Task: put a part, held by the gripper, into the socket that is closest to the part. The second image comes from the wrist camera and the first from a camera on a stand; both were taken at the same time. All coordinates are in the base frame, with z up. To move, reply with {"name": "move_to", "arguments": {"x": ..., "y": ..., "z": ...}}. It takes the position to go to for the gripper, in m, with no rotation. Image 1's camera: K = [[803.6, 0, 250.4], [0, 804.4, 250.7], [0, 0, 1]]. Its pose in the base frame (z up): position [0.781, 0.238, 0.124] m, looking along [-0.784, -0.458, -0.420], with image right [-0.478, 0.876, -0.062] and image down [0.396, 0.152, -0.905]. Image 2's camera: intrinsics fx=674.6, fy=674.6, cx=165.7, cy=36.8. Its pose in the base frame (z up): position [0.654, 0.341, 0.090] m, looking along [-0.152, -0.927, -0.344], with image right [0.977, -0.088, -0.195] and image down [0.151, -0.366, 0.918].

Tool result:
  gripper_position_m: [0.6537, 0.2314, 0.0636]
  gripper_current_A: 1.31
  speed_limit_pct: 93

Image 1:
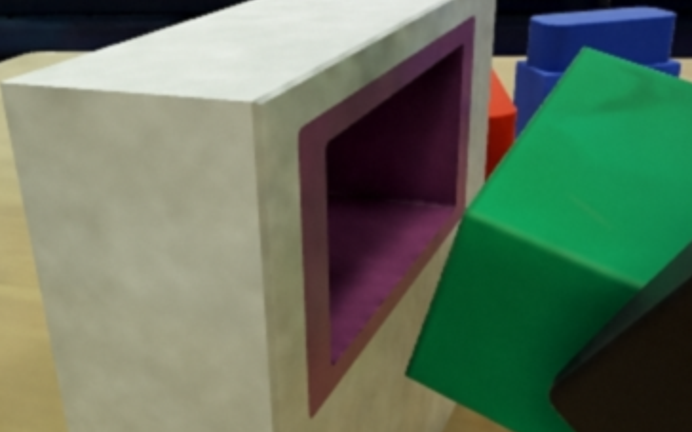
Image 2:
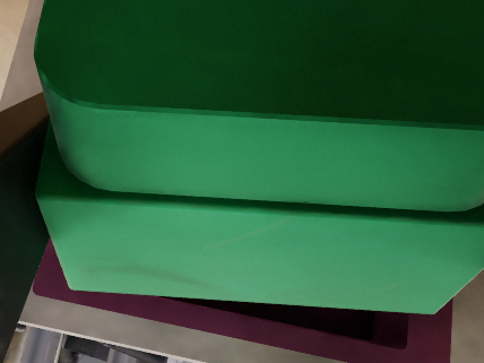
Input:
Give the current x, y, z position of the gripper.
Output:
[0.6537, 0.2314, 0.0636]
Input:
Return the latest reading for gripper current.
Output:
1.31 A
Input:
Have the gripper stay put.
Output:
{"name": "move_to", "arguments": {"x": 0.6537, "y": 0.2314, "z": 0.0636}}
